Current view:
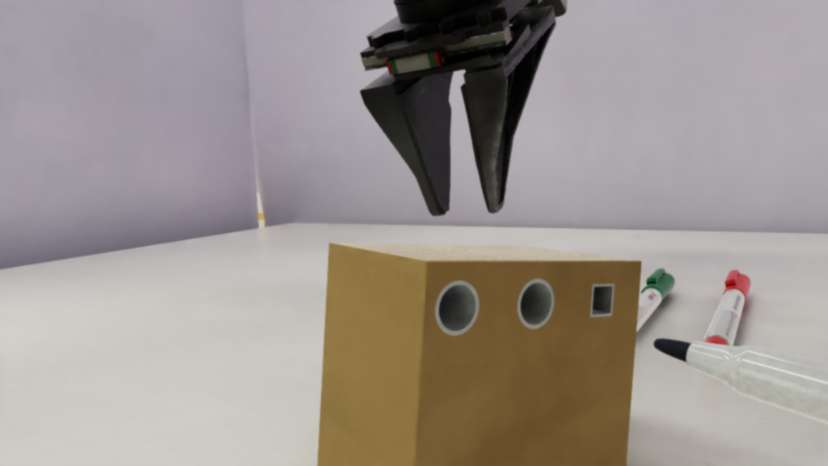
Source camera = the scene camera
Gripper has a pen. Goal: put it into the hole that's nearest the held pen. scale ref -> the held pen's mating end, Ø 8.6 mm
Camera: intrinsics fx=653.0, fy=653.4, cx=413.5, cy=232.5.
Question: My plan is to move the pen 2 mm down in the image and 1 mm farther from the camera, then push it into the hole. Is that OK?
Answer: Not yet. That move goes the wrong way. Tilt the pen's rear end 2 deg up in the image and 7 deg closer to the camera, pivoting on its leading end. Move the pen 2 mm up in the image and 1 mm farther from the camera. Then guide it straight in.
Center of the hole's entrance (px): (536, 303)
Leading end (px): (654, 342)
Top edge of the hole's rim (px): (540, 283)
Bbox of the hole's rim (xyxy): [520, 282, 551, 324]
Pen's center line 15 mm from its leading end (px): (740, 367)
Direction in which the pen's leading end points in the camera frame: [-0.64, -0.14, 0.76]
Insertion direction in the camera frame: [-0.56, -0.07, 0.83]
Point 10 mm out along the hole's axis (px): (570, 311)
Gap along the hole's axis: 31 mm
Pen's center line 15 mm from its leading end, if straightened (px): (735, 362)
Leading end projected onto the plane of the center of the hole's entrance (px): (532, 312)
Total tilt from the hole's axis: 7 deg
